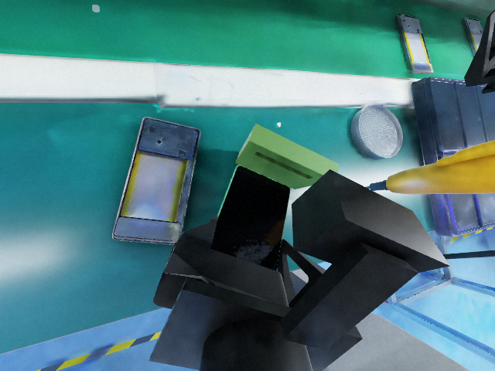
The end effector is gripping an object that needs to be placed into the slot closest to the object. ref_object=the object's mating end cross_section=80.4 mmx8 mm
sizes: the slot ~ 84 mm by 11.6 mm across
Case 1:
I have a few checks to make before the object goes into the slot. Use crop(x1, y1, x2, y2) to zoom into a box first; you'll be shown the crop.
crop(190, 80, 380, 270)
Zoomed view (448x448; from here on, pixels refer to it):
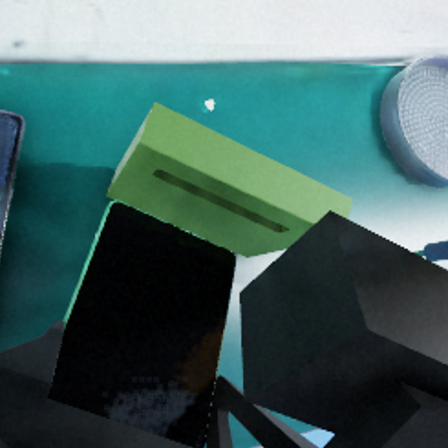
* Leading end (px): (174, 228)
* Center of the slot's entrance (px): (222, 202)
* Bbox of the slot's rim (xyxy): [151, 168, 291, 233]
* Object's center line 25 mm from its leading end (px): (164, 266)
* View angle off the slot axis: 67.3°
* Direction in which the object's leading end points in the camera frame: [0.27, -0.85, 0.46]
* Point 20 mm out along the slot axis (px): (211, 235)
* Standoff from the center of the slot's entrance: 21 mm
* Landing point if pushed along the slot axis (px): (186, 194)

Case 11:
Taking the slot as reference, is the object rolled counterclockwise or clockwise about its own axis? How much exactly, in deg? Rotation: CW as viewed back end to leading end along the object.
Clockwise, 0.9°

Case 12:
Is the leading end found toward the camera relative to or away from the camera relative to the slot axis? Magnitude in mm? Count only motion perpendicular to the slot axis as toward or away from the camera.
Hard to tell from this view: probably between 3 mm toward and 8 mm away. I'd look again from closer, or from another side.

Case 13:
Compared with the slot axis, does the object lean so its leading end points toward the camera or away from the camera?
Away

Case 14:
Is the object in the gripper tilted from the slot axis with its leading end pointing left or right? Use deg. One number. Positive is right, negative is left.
-4.5

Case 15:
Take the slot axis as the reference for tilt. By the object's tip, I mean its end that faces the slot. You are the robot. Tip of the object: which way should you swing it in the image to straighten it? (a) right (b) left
a
